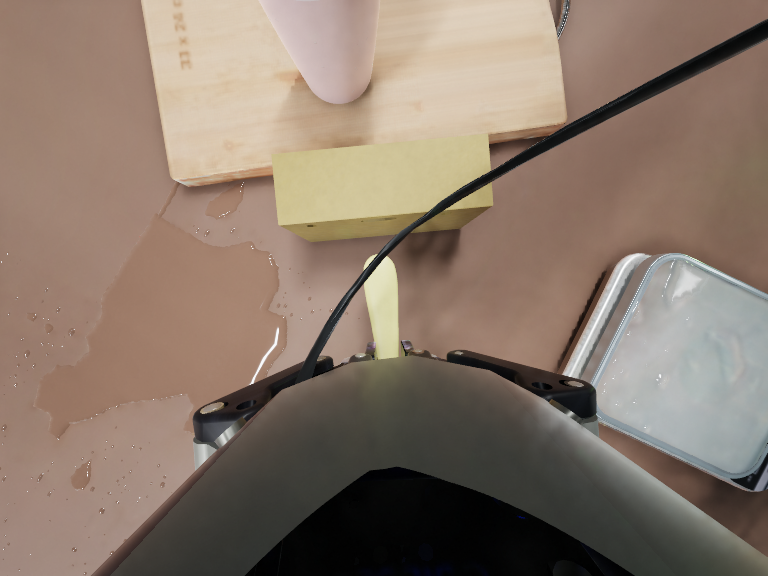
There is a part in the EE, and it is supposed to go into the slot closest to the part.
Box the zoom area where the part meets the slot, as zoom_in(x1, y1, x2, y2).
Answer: zoom_in(290, 190, 490, 390)
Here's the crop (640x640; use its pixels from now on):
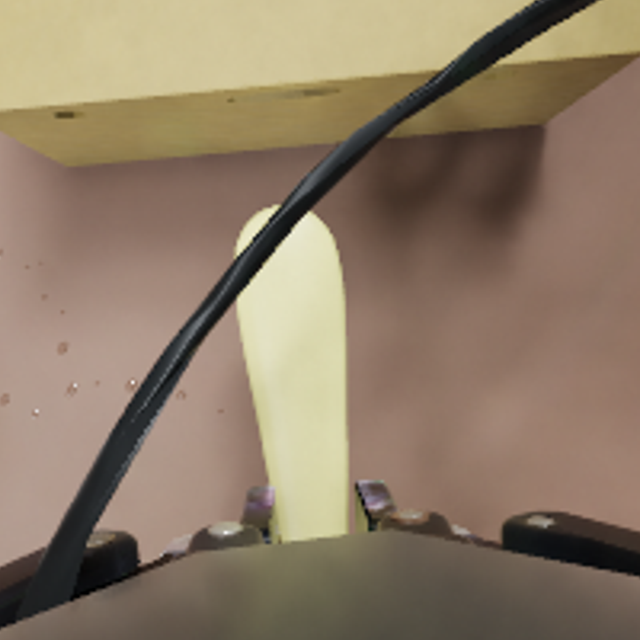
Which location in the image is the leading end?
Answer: [280, 205]
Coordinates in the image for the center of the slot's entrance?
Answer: [284, 95]
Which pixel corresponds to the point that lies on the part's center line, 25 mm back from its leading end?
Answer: [291, 322]
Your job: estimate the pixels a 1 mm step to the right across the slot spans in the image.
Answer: 4.8
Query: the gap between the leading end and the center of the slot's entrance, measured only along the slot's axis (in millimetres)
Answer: 22.0
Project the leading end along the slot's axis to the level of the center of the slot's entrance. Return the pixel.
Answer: [271, 101]
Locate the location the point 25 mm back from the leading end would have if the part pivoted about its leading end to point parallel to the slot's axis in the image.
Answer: [291, 322]
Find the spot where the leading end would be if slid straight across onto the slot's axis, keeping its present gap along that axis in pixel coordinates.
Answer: [293, 202]
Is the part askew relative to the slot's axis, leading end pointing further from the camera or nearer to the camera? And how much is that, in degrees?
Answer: 1° further
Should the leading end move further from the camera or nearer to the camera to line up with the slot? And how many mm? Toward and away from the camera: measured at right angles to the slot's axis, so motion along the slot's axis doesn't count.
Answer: Hard to tell from this view: probably between 13.0 mm nearer and 2.0 mm nearer. A closer look or another angle would help.
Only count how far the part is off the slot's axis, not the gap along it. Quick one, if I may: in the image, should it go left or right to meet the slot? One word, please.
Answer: right
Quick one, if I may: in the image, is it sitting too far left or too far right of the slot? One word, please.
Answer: left
